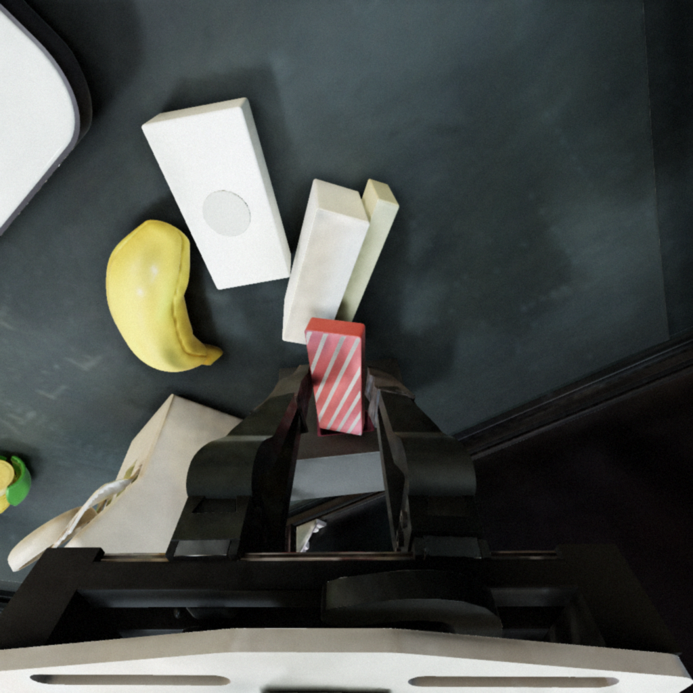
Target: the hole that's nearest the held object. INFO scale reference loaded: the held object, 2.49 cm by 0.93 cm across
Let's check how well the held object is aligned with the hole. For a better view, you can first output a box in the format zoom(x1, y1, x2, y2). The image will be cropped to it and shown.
zoom(270, 300, 460, 490)
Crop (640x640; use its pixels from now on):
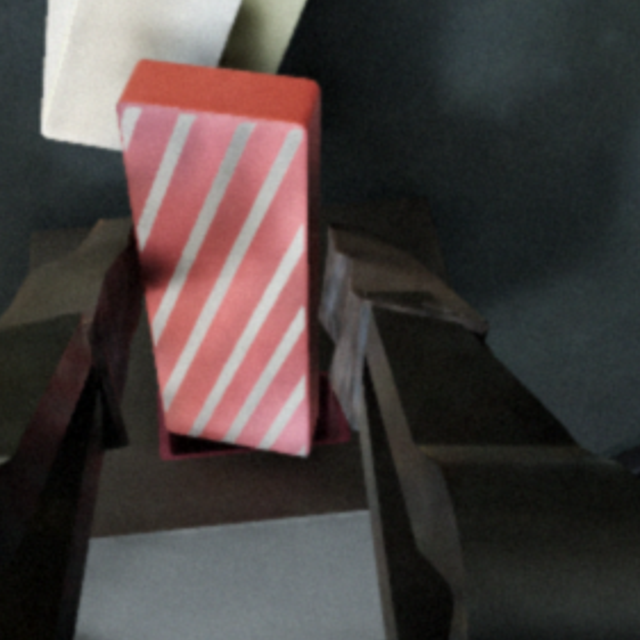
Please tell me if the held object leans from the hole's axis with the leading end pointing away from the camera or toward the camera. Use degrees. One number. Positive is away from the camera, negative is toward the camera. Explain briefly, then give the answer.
If it were straight, the held object would be seen about 35° from end-on
It's seen about 33° from end-on
Its rear end leans 35 - 33 = 2° toward the camera, so its leading end points away from the camera
Final answer: +2
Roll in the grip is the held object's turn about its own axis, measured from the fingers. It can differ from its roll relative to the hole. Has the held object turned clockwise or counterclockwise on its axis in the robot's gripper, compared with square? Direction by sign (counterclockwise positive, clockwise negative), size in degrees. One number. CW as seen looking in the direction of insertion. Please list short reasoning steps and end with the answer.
Across its leading end, its midline runs from (172, 410) to (314, 435)
Square in the fingers, that would run from (170, 424) to (315, 421)
So it's rolled about 13° clockwise
Final answer: -13
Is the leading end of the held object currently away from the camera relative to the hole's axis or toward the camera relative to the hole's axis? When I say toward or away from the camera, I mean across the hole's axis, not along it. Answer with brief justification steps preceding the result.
Leading end at (242, 422), hole at (252, 414)
Gap along the axis ≈ 2.1 mm
Pushed straight in, it lands at (243, 429)
Its miss has a component of 15.2 px toward the camera
Scale that way ≈ 4.87 px/mm
Offset = 15.2 / 4.87 = 3.1 mm
Final answer: Toward
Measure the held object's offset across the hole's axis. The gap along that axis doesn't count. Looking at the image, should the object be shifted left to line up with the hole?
No
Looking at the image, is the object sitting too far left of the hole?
Yes
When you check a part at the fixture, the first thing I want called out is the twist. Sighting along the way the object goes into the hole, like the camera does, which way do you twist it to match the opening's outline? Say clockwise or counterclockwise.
counterclockwise
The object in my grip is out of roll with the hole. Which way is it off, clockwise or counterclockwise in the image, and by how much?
Clockwise, by 19°.
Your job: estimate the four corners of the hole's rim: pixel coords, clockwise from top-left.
(166, 390), (329, 374), (340, 438), (170, 455)
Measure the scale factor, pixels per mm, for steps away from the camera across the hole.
4.8
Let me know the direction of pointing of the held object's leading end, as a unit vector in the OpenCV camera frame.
[0.03, 0.72, 0.70]
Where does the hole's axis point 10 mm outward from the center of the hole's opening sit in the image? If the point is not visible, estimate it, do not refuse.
(250, 379)
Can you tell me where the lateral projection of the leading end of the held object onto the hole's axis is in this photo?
(251, 406)
